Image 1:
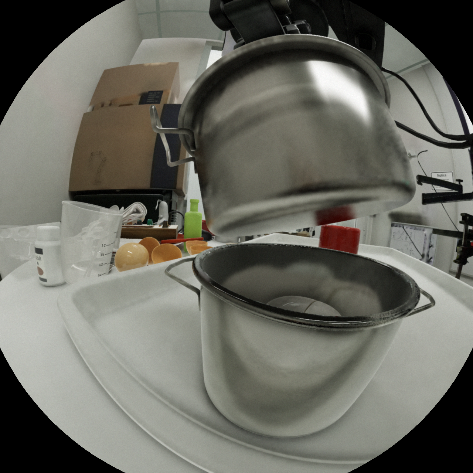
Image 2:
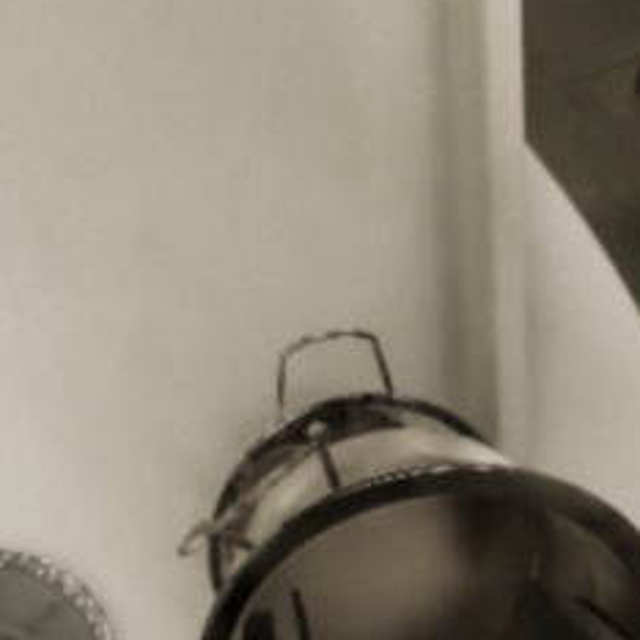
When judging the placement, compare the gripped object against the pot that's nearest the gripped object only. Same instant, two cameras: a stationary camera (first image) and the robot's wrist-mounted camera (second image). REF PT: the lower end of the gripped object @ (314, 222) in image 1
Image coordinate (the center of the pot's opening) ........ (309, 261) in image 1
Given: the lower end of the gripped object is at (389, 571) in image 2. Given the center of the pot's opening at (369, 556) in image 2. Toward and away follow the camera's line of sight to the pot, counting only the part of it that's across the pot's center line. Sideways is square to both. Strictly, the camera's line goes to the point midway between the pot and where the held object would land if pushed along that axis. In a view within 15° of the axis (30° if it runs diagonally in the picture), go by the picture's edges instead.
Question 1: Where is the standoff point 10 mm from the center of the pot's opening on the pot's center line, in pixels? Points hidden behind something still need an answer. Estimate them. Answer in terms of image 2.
(377, 566)
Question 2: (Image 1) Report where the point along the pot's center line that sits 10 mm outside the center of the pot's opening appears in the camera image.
(312, 238)
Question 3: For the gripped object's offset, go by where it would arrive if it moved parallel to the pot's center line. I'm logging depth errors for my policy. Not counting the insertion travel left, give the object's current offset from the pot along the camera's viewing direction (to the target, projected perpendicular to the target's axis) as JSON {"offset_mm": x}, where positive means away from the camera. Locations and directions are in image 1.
{"offset_mm": -1.6}
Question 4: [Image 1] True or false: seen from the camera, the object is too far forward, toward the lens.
True
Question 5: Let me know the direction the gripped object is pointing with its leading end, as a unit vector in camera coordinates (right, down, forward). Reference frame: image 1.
[0.15, 0.99, -0.06]
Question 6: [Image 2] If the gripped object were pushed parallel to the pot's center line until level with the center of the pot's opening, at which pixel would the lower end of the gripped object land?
(375, 555)
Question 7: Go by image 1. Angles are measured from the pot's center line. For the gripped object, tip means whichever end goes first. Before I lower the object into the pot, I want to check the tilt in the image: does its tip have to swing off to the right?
No
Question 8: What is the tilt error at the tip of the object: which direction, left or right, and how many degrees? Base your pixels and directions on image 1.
Right, 15°
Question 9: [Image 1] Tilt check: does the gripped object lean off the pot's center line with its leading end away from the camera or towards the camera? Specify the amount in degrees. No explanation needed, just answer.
towards, 4 degrees
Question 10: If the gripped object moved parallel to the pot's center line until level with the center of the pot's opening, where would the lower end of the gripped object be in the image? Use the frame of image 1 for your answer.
(309, 262)
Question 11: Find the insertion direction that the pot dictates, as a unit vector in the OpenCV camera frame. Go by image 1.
[-0.07, 0.99, 0.12]
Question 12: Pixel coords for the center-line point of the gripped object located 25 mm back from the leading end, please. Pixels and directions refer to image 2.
(410, 627)
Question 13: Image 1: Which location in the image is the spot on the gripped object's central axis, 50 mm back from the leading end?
(287, 121)
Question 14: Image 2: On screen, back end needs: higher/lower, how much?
Higher, 16°
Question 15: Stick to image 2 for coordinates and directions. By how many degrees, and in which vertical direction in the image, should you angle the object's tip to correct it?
16° down
